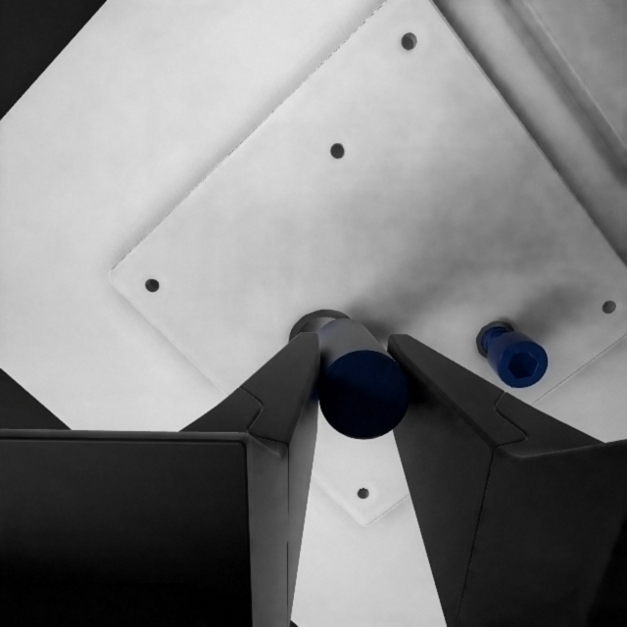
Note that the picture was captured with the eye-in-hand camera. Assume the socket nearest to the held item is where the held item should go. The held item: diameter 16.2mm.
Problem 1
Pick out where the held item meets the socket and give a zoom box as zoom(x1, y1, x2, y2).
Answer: zoom(190, 290, 430, 530)
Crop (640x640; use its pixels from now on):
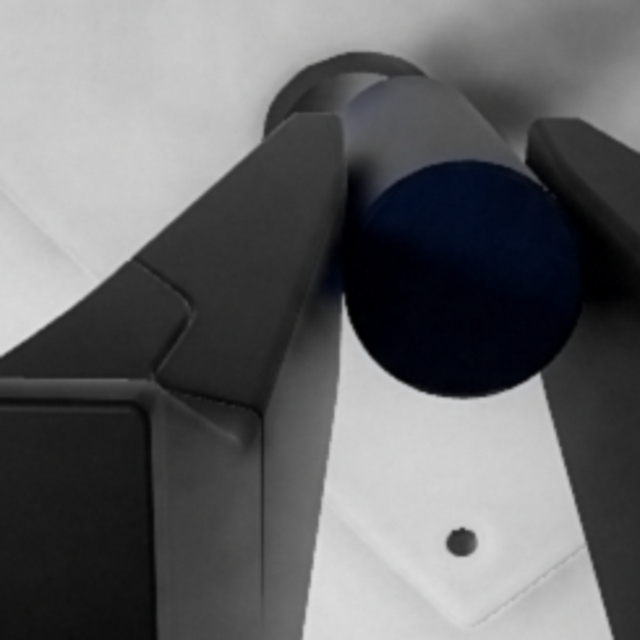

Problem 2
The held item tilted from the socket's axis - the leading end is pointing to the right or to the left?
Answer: left

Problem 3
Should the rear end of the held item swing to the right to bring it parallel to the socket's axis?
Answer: no

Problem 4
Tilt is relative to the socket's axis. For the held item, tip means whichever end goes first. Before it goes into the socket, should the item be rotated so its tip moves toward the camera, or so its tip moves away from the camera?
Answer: It should be rotated so its tip moves toward the camera.

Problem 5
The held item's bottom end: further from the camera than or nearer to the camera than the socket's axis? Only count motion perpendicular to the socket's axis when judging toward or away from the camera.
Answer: nearer
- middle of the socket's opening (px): (359,148)
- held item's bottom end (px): (408,153)
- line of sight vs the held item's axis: 11°
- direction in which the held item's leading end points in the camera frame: [-0.02, -0.11, 0.99]
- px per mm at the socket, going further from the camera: 8.8
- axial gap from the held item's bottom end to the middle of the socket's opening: 7.1 mm
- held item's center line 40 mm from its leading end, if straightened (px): (441,341)
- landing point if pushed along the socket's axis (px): (404,130)
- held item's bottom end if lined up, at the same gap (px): (360,172)
